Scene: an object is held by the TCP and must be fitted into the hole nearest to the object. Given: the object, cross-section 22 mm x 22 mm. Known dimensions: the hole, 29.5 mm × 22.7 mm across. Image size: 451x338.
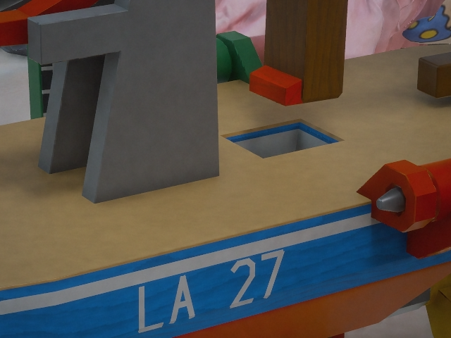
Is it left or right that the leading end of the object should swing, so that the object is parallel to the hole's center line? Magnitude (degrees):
1 degree right
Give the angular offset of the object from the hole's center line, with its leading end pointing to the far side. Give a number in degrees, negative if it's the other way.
-3
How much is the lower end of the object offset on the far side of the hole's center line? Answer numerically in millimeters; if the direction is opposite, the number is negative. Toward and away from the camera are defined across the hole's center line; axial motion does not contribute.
-0.4
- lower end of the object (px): [294, 94]
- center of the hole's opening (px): [282, 137]
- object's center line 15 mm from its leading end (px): [296, 49]
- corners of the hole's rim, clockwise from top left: [221, 135], [300, 118], [344, 140], [263, 158]
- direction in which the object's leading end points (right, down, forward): [-0.04, 0.95, 0.31]
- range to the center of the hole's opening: 57.1 cm
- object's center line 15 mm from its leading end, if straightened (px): [295, 49]
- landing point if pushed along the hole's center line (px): [293, 138]
